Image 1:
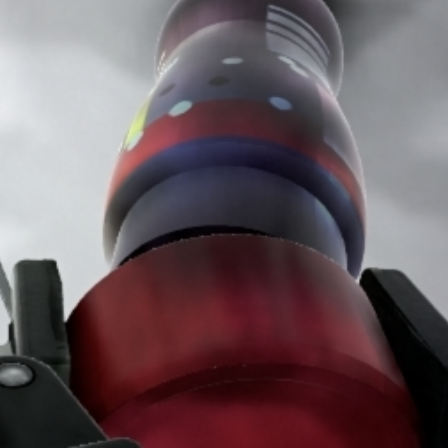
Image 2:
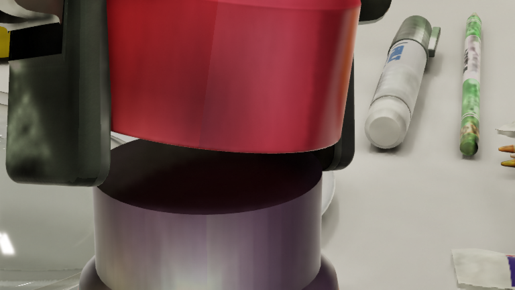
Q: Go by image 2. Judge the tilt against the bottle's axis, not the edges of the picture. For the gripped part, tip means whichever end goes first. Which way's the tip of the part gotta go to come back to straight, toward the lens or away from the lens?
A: Away
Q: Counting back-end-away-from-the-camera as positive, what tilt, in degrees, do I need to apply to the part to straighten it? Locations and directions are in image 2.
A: -8 degrees
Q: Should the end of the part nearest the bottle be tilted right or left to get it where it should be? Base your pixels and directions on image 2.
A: right
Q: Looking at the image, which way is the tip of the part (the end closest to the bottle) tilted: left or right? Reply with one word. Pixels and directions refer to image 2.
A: left
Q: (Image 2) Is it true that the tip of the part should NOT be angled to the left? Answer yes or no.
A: yes
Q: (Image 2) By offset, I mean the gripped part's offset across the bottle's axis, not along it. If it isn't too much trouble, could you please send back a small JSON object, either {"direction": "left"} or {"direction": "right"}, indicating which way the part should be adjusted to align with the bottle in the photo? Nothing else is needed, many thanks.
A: {"direction": "right"}
